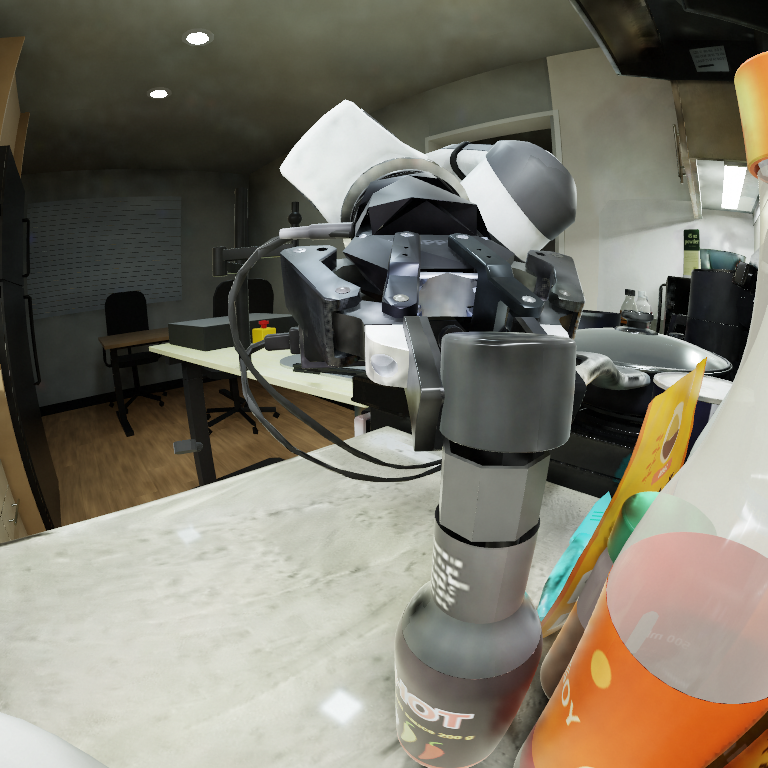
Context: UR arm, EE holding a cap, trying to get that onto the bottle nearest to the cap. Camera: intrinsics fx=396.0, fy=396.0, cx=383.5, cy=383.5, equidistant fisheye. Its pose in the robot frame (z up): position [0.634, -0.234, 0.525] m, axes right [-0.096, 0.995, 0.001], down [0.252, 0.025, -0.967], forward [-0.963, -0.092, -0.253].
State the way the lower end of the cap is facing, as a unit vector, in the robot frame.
[0.06, 0.01, -1.00]
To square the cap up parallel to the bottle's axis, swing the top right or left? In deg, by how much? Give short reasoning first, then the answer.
Lower end at (504, 431)
20 mm back along its center line: (508, 353)
If it were straight, that would be at (510, 353)
The difference has a component of 2.1 px left
At about 4.05 px/mm, that's 2.1 / 4.05 = 0.5 mm
Its top leans asin(0.5 / 20) = 1° that way, so its lower end points right
So: Right, 1°
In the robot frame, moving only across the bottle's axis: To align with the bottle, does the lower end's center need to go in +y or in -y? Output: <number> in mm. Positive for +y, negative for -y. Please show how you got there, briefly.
Move right ≈ -1.9 mm, along [0.22, 0.98, 0.00]
Move away from the camera ≈ -1.6 mm, along [-0.98, 0.22, 0.00]
y: -1.9 × 0.98 + -1.6 × 0.22 = -2.2 mm
So: -2.2
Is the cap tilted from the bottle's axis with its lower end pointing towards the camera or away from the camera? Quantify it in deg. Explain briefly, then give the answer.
If it were straight, the cap would be seen about 69° from end-on
It's seen about 73° from end-on
Its top leans 73 - 69 = 4° away from the camera, so its lower end points towards the camera
So: Towards, 4°
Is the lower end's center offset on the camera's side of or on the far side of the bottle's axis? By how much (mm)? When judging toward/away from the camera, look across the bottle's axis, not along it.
Far side, 1.6 mm
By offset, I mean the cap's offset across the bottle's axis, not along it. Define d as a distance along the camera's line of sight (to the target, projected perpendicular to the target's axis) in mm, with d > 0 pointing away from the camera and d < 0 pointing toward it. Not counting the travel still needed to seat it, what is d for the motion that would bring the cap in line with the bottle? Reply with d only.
-1.6
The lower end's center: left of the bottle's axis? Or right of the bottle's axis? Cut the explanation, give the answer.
Right
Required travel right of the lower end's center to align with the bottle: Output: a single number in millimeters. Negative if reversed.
-1.9
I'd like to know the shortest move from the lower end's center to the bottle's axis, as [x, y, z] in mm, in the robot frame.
[1.1, -2.2, 0.0]
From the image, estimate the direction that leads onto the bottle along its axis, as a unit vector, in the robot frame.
[0.00, 0.00, -1.00]
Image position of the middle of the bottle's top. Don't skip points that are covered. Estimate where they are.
(495, 445)
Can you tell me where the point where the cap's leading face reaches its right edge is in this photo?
(569, 435)
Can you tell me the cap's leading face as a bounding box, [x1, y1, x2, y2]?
[439, 413, 568, 454]
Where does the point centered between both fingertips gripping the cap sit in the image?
(503, 421)
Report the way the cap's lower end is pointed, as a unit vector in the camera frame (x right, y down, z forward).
[0.01, 0.98, 0.19]
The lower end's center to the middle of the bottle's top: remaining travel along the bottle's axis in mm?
3.4 mm
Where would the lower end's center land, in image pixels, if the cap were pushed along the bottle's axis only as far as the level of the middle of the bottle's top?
(502, 443)
